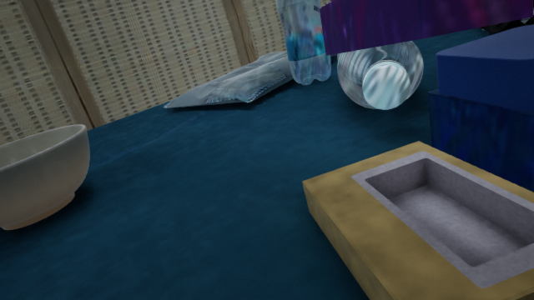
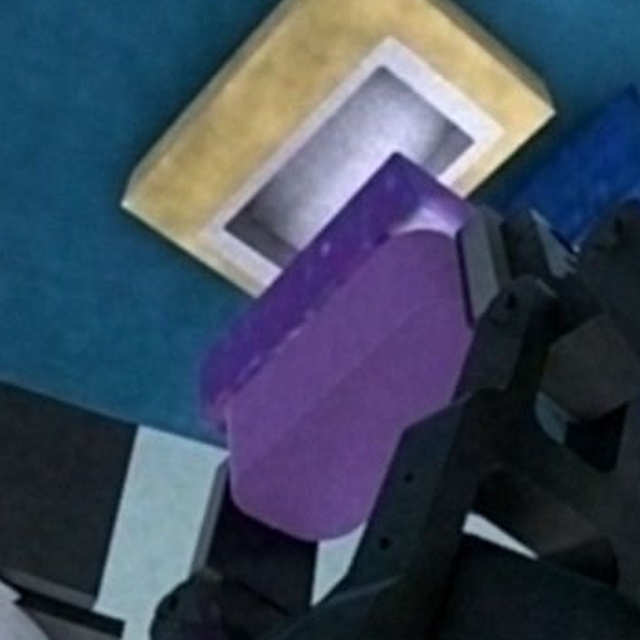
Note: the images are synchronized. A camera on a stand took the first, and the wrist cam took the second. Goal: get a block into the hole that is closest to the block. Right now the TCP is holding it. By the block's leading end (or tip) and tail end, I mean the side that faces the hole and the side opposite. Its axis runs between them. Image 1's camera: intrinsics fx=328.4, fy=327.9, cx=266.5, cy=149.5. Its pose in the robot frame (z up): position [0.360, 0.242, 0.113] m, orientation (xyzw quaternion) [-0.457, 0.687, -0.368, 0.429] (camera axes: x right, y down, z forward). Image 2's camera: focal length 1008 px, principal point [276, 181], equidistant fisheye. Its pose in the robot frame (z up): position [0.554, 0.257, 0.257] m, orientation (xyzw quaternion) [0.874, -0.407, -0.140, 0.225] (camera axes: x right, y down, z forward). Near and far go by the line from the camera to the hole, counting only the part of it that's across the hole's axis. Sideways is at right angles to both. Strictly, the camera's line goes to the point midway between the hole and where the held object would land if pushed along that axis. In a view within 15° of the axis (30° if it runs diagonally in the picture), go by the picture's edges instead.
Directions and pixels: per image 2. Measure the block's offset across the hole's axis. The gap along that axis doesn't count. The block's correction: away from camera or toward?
Away from the camera.
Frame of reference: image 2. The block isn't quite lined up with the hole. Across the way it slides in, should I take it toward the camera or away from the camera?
away
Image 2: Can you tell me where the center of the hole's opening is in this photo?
[345, 186]
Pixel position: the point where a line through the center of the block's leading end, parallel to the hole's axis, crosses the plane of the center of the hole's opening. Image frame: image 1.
[419, 194]
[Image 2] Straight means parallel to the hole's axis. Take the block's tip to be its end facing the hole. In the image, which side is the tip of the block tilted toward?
Left
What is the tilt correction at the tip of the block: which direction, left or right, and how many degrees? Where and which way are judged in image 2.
Right, 8.1°
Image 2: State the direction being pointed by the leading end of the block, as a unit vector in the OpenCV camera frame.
[-0.08, -0.48, 0.87]
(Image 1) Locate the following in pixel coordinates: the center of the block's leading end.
[403, 41]
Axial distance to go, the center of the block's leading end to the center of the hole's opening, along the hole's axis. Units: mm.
59.7 mm
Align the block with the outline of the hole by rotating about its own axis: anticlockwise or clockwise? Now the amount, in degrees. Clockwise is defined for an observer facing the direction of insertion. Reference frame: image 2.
0.3 degrees clockwise
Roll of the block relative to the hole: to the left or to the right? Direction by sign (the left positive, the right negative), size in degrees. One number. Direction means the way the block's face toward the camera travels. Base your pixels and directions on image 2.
0.3
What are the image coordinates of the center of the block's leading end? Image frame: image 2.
[350, 300]
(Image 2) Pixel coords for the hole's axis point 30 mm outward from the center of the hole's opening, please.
[345, 252]
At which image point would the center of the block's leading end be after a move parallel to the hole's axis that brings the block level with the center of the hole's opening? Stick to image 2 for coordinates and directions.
[350, 156]
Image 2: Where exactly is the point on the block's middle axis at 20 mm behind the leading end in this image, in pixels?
[364, 362]
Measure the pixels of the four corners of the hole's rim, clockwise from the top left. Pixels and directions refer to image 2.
[381, 62], [477, 141], [314, 293], [221, 228]
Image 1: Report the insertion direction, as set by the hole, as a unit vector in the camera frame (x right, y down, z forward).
[0.25, 0.90, 0.36]
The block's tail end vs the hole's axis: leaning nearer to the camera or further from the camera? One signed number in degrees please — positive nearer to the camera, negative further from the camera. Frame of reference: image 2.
1.3
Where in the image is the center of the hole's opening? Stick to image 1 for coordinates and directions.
[443, 198]
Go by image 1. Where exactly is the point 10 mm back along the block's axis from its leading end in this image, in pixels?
[401, 9]
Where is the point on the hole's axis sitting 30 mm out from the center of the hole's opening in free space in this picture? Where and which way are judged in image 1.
[438, 125]
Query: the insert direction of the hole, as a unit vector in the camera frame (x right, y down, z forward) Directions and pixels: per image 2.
[0.06, -0.51, 0.86]
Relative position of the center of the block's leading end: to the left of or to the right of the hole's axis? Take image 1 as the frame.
Left
